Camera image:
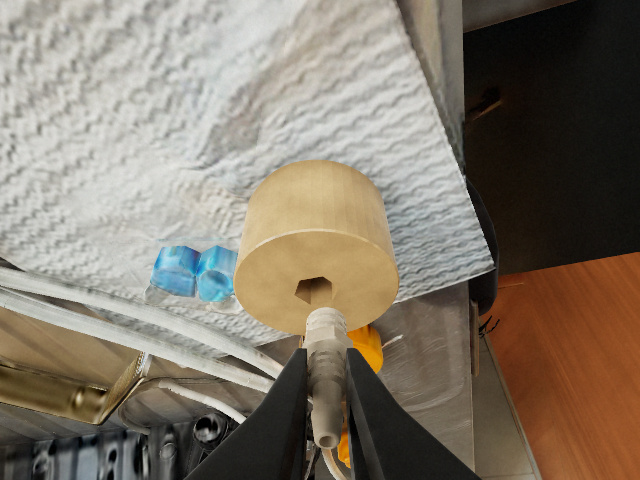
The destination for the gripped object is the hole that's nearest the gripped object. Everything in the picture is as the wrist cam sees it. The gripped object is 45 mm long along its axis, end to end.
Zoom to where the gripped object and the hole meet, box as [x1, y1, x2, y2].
[170, 140, 510, 480]
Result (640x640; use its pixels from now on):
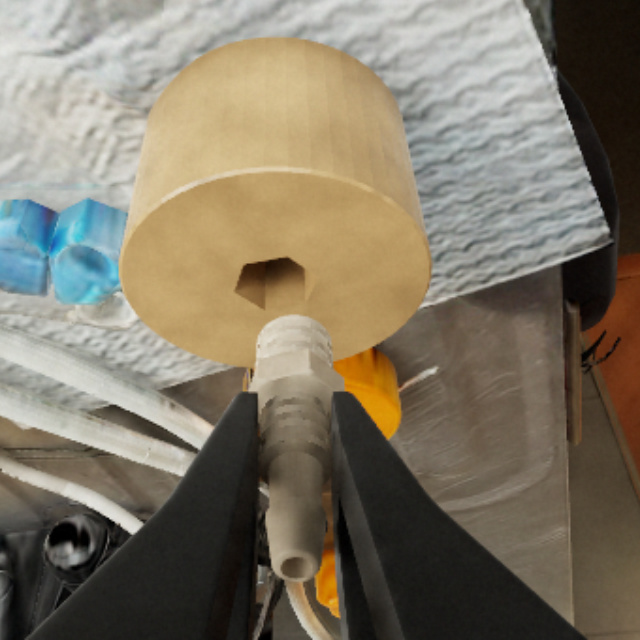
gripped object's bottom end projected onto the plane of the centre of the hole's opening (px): [292, 267]
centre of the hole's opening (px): [275, 284]
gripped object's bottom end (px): [294, 343]
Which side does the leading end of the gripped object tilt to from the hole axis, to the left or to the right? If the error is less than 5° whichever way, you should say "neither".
neither
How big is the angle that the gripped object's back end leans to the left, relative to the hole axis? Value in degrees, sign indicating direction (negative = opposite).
+1
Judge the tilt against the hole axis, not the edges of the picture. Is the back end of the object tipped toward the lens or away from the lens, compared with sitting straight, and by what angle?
Toward the lens, 18°
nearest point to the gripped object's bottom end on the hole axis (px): [276, 360]
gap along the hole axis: 17.8 mm
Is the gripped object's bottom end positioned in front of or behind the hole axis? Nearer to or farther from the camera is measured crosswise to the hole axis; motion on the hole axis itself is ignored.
in front
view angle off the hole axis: 51°
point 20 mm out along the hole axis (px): [276, 370]
